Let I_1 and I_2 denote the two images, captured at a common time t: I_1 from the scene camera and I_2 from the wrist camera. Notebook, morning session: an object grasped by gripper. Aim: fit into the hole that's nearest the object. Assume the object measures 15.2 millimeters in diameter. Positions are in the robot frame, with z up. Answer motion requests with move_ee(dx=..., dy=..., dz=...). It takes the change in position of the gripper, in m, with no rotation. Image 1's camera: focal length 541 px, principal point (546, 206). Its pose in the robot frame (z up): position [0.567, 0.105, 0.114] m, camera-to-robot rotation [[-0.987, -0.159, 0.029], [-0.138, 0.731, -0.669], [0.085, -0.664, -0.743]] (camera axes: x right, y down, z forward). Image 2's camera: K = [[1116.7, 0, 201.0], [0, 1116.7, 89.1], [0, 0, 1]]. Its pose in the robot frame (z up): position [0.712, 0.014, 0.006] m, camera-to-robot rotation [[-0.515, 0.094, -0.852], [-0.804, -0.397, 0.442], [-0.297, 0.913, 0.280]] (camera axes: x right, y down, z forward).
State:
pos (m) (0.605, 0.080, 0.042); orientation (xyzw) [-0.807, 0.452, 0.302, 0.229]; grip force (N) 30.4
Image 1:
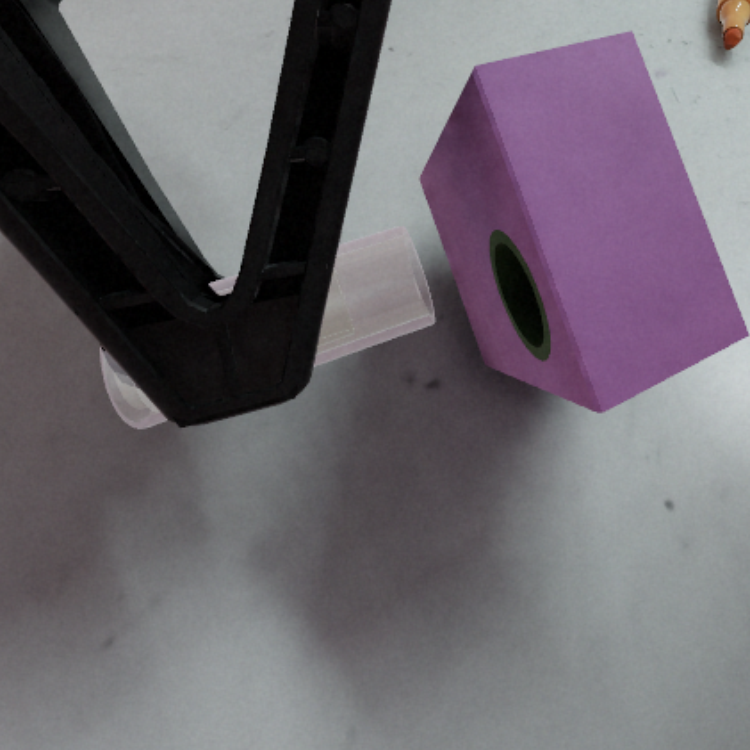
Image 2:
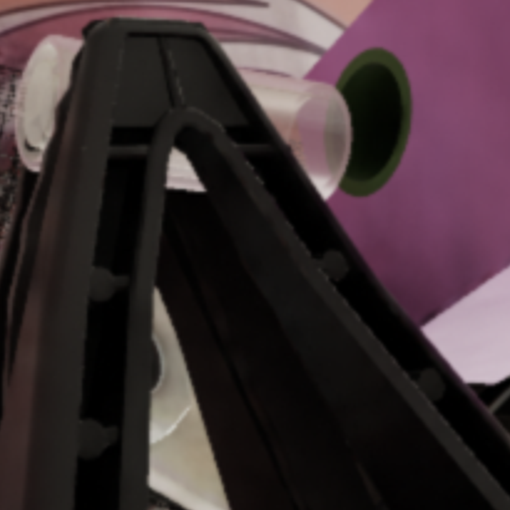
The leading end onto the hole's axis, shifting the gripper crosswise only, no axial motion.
move_ee(dx=-0.005, dy=0.007, dz=-0.001)
